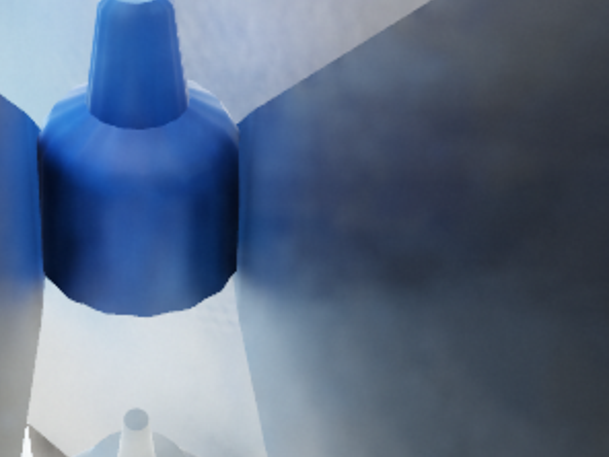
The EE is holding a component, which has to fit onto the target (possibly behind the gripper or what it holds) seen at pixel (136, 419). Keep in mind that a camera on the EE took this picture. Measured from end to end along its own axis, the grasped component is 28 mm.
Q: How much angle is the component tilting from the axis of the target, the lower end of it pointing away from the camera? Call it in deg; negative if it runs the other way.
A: -9

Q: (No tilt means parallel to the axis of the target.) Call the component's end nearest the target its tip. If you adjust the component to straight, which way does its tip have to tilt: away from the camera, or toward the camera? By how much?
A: Away from the camera, 9 degrees

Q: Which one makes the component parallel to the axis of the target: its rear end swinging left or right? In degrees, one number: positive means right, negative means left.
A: 1

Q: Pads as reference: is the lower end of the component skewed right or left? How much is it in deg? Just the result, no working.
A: 0°

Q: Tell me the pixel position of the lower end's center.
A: (139, 244)

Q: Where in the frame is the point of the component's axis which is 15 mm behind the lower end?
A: (137, 118)

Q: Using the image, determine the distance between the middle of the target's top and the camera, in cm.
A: 13.4 cm

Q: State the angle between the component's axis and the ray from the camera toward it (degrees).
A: 49

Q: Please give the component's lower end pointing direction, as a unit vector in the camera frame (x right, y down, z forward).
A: [0.04, 0.81, 0.58]

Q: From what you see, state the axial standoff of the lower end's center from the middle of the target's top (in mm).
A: 32

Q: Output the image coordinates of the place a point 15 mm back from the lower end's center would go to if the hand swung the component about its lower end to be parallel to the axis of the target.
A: (139, 135)

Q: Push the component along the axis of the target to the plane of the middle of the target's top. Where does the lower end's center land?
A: (139, 417)
